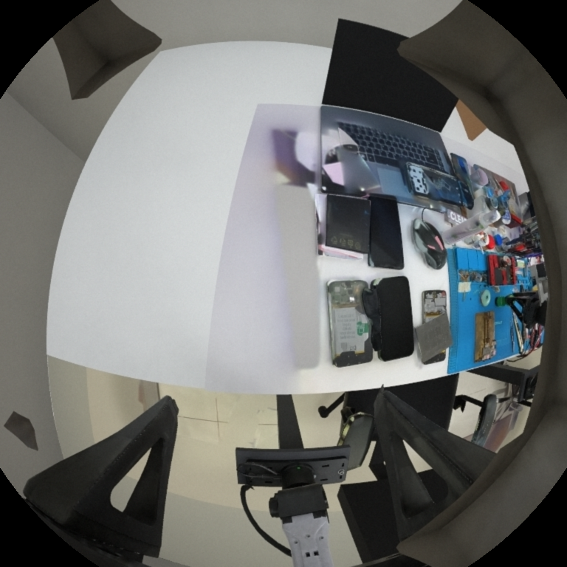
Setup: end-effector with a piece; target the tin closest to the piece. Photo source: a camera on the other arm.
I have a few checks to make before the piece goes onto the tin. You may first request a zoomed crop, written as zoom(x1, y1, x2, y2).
zoom(450, 260, 550, 360)
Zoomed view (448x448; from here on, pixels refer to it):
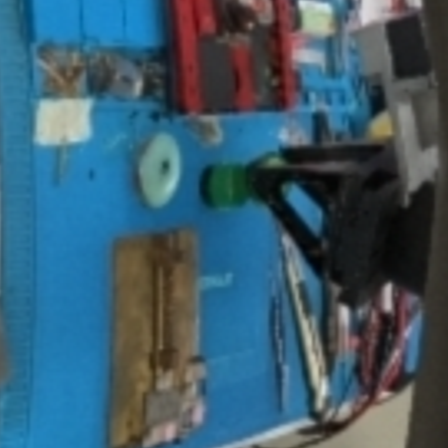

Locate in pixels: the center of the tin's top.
(239, 184)

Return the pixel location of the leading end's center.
(259, 184)

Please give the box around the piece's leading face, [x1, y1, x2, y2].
[244, 159, 273, 209]

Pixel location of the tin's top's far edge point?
(250, 183)

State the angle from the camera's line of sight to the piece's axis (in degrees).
55

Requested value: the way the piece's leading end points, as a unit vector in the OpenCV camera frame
[0.04, 0.38, 0.92]

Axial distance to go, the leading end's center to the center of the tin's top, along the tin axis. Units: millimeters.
Unclear from this far: about 0 to 67 mm. A closer look would settle it.

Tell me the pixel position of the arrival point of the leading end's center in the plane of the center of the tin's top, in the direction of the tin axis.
(247, 185)

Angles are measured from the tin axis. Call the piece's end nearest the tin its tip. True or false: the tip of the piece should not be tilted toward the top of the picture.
False

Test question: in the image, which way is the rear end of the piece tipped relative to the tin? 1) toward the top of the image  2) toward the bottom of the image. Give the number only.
1

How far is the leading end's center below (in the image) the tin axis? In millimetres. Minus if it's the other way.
0.6

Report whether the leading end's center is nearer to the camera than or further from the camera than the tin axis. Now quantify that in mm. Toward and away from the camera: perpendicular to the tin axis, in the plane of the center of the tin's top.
Hard to tell from this view: probably between 4.0 mm nearer and 12.0 mm further. I'd look again from closer, or from another side.
